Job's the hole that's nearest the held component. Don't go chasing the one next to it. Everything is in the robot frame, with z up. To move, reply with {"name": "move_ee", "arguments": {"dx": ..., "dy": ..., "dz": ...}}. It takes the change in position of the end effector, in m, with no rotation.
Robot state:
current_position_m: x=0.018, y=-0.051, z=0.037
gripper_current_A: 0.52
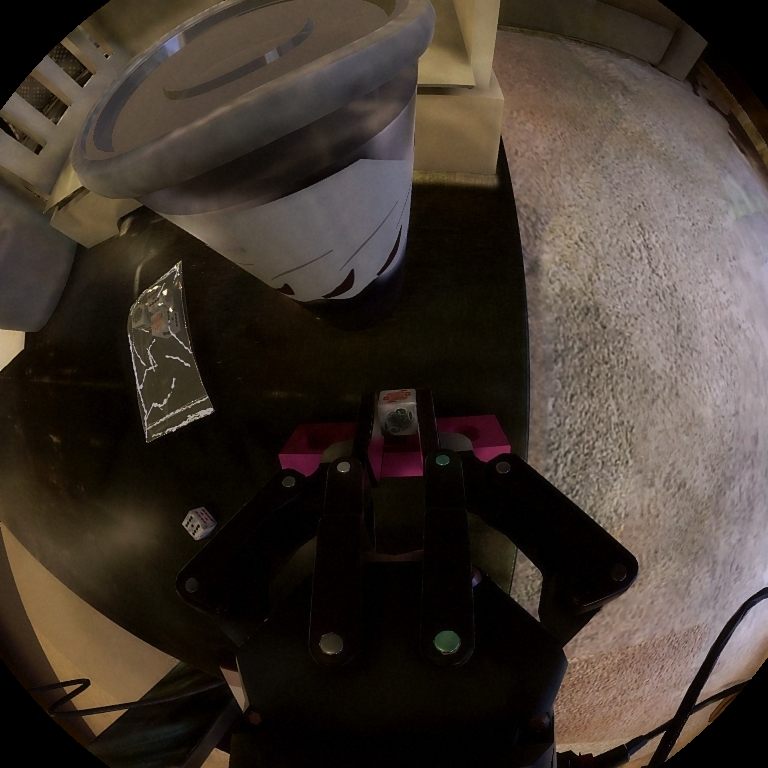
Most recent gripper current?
0.52 A
